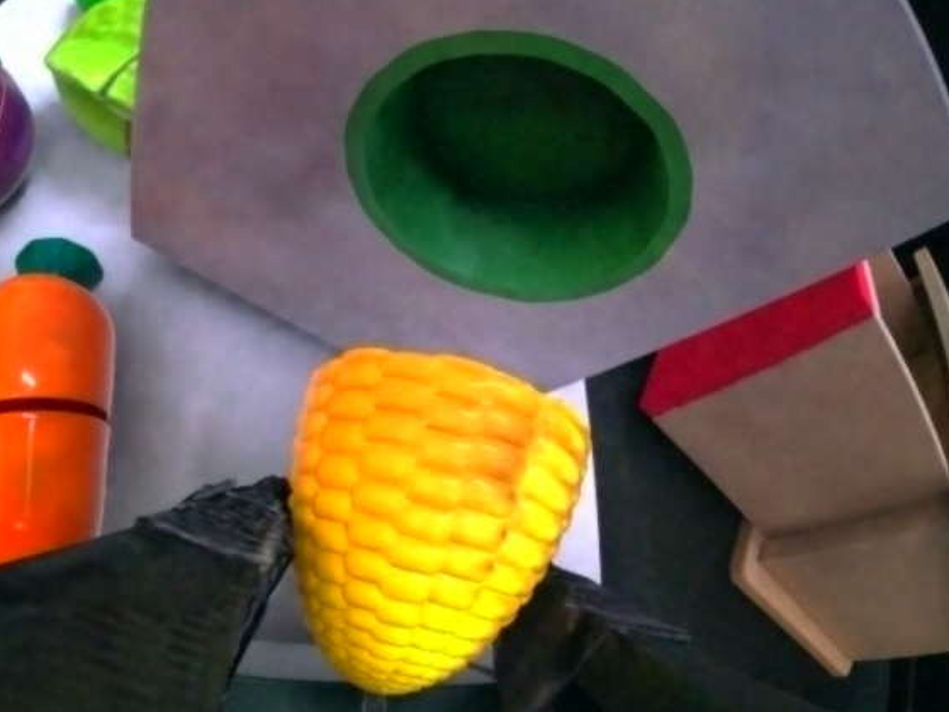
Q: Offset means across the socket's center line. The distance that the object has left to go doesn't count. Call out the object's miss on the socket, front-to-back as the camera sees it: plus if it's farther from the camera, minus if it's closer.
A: +22.2 mm
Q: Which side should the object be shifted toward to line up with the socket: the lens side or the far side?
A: the lens side
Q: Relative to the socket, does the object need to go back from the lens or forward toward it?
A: Forward toward the lens, 22.2 mm.
